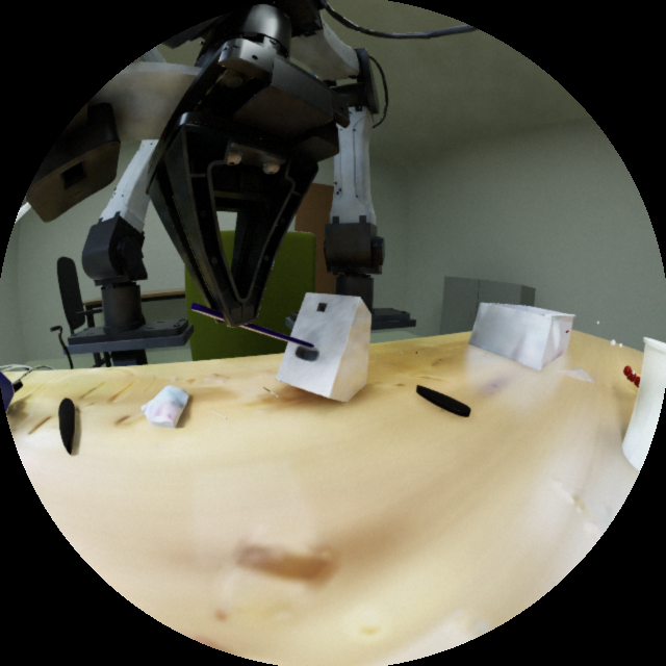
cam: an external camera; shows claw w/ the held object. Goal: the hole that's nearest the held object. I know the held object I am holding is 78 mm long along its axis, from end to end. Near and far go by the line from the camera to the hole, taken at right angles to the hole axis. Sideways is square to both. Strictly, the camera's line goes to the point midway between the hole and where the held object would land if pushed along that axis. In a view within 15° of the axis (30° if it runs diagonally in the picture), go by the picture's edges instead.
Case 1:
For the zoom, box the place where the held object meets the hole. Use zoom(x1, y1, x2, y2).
zoom(260, 280, 370, 390)
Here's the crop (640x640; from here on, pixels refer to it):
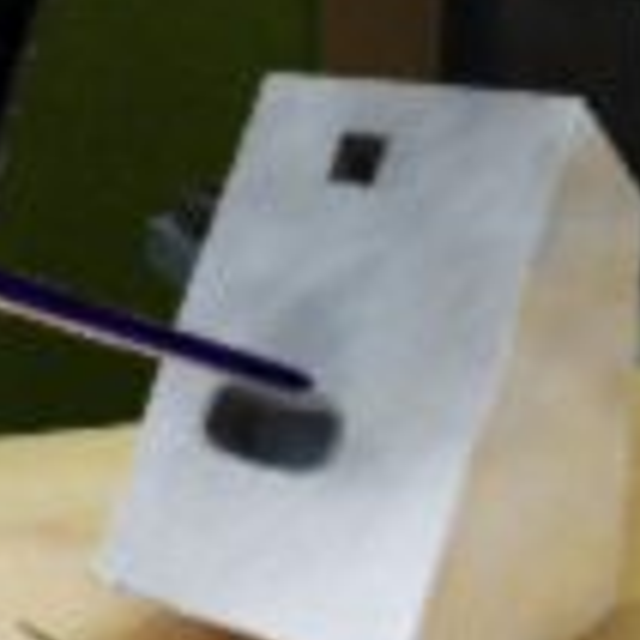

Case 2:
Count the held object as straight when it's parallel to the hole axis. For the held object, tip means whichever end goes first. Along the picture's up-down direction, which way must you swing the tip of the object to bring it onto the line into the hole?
Downward

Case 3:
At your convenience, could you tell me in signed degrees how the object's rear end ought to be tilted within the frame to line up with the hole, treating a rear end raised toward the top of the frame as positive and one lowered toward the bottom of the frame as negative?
+9°

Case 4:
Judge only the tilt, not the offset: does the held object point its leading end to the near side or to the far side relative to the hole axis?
Near side

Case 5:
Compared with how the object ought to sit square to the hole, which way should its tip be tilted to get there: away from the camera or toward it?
Away from the camera

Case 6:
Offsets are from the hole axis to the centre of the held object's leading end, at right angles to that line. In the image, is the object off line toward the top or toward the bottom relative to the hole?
Toward the top

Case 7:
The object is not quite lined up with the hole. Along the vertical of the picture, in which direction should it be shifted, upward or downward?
Downward
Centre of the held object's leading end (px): (290, 382)
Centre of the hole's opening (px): (268, 424)
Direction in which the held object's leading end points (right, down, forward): [0.57, 0.25, 0.78]
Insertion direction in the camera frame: [0.41, 0.35, 0.84]
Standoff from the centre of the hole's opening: 0.2 mm
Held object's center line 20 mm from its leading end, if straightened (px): (188, 319)
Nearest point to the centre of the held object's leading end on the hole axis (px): (267, 423)
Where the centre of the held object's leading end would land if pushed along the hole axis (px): (291, 383)
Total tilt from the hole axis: 11 deg
